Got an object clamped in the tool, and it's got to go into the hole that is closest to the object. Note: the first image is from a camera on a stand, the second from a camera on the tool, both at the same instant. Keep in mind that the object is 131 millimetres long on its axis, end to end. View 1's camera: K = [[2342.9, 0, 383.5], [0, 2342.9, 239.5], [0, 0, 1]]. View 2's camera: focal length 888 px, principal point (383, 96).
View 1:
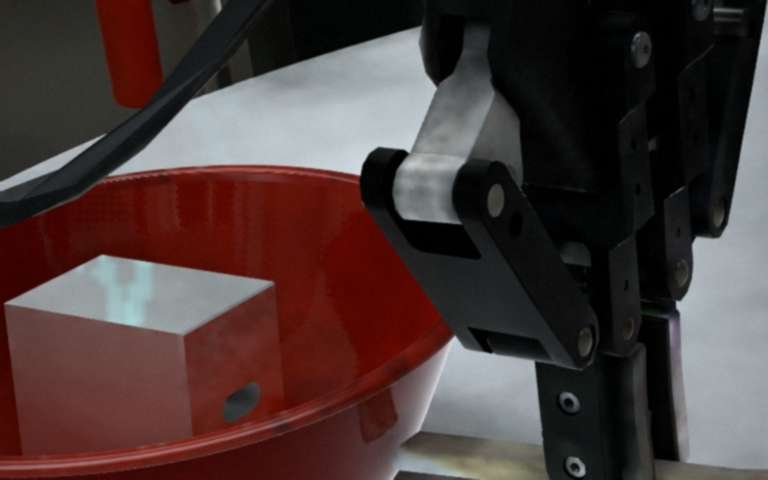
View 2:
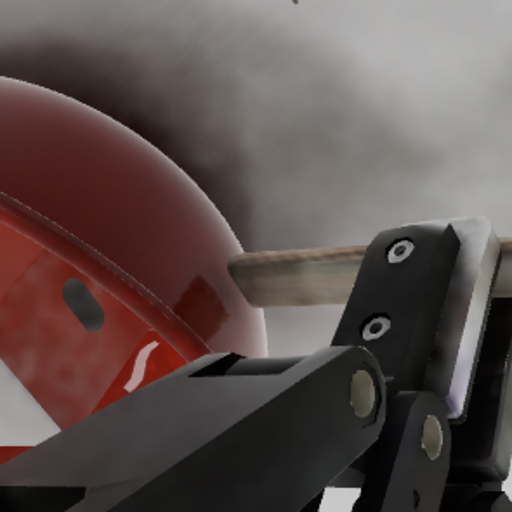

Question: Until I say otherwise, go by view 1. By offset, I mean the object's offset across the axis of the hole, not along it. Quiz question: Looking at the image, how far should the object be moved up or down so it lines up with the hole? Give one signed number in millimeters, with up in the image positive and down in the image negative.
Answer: +4 mm
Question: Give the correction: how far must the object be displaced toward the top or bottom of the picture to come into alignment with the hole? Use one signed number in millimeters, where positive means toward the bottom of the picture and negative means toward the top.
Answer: -4 mm
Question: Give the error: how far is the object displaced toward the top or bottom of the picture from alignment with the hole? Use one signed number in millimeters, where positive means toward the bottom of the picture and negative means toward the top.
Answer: +4 mm
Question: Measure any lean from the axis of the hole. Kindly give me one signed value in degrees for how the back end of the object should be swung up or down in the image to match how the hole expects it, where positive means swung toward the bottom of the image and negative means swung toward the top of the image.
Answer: +4°
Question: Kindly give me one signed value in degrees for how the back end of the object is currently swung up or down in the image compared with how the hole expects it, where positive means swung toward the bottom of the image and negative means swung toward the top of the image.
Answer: -4°
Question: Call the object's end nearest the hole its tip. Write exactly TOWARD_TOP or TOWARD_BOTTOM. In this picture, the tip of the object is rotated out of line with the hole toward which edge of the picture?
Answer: TOWARD_BOTTOM
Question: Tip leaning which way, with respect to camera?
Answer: Away from the camera.
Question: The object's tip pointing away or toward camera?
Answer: away
